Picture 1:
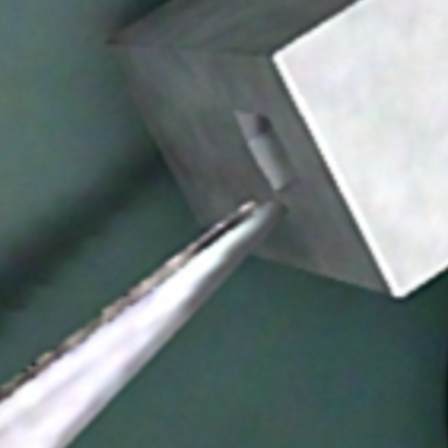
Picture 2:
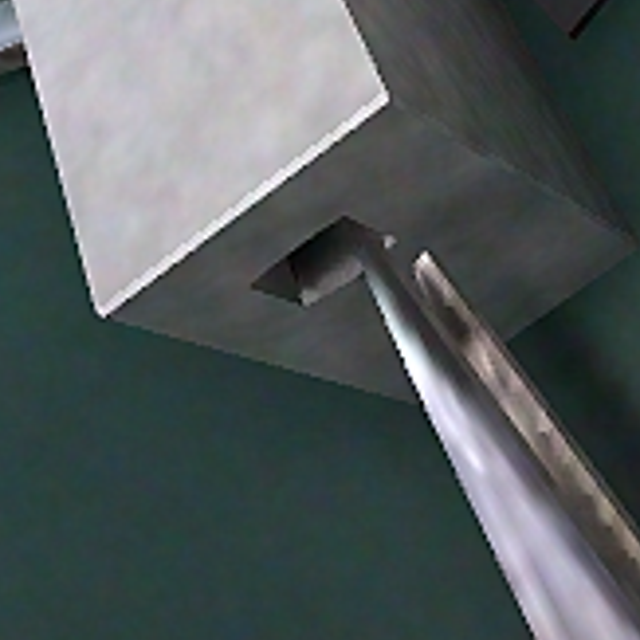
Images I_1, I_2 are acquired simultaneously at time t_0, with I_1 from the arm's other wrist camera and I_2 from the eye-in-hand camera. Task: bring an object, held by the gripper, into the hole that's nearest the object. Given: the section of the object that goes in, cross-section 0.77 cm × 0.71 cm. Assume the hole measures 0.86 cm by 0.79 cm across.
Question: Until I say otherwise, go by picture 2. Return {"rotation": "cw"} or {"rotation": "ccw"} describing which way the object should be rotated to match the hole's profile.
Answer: {"rotation": "cw"}

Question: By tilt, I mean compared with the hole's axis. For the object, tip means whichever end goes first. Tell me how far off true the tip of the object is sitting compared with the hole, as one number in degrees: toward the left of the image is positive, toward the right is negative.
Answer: 6°

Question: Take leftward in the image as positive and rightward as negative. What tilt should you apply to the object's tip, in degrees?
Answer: -6°

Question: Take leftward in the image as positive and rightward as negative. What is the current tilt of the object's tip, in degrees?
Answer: 6°

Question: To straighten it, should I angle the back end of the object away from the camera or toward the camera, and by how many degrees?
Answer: Away from the camera, 5 degrees

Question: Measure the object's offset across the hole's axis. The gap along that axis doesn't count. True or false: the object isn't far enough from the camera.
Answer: True

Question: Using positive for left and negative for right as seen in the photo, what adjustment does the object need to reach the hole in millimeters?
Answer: +5 mm
